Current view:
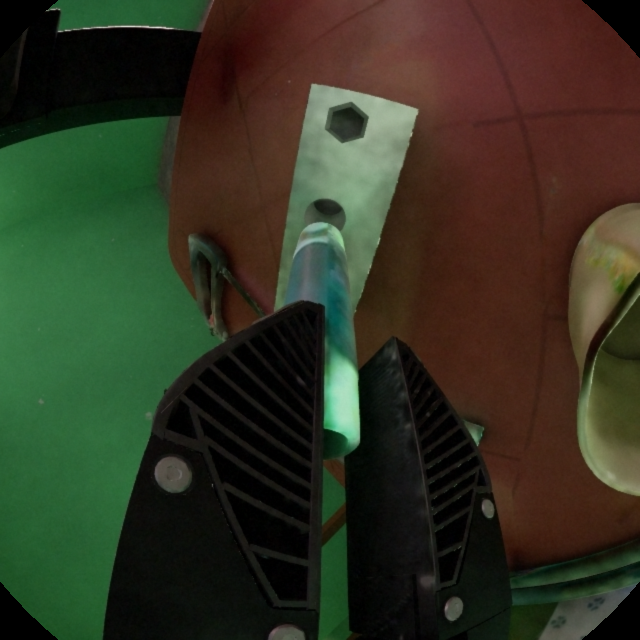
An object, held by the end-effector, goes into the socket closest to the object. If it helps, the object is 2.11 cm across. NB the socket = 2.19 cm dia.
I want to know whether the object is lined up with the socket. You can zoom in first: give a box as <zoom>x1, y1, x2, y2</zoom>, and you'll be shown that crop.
<zoom>200, 150, 370, 320</zoom>
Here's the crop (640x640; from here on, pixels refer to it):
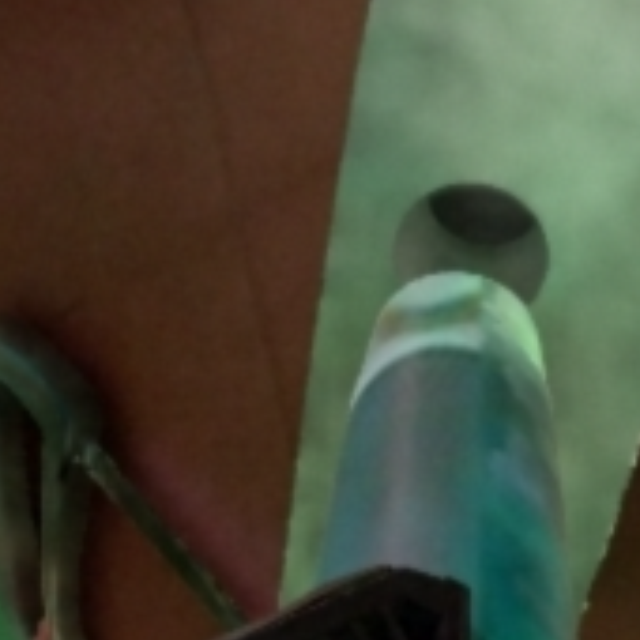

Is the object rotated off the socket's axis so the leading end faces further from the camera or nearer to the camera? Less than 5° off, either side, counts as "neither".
neither

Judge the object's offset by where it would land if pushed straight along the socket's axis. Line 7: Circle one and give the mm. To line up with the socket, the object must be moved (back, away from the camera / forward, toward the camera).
Forward, toward the camera, 2.3 mm

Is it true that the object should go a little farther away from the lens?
No

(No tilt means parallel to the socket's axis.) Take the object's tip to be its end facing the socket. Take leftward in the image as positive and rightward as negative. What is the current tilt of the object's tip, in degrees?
4°

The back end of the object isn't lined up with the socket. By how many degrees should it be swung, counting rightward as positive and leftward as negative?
-4°
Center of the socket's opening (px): (470, 257)
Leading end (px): (455, 347)
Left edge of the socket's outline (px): (393, 240)
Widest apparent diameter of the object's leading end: 167 px
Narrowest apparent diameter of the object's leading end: 149 px
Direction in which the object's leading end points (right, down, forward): [0.02, -0.65, 0.76]
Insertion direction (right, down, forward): [0.09, -0.63, 0.77]
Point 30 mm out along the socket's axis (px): (450, 338)
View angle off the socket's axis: 19°
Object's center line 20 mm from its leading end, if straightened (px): (438, 423)
